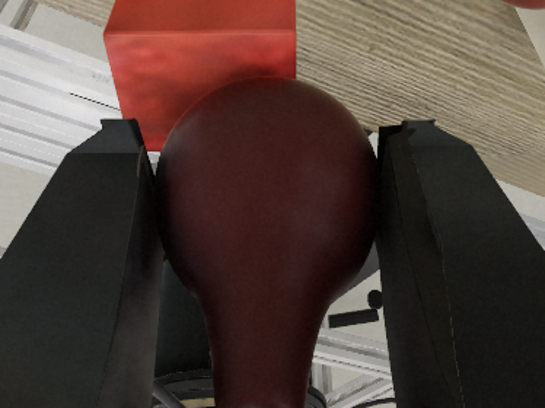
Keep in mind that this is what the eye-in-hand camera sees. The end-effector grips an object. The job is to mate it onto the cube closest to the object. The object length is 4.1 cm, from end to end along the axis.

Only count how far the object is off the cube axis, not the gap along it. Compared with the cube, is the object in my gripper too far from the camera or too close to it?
It's too far from the camera.
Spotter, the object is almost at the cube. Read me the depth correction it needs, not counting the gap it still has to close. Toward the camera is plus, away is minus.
+4.5 mm
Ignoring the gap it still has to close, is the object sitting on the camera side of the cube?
No
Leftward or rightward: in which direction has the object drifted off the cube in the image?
Rightward
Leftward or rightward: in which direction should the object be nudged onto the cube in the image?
Leftward
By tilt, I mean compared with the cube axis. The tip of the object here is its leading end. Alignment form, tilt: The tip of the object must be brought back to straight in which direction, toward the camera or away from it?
The tip must be brought back 12° toward the camera.
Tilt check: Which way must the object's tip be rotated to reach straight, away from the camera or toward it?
The tip must be rotated 12° toward the camera.
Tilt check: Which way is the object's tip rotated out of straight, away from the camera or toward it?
The tip is rotated 12° away from the camera.
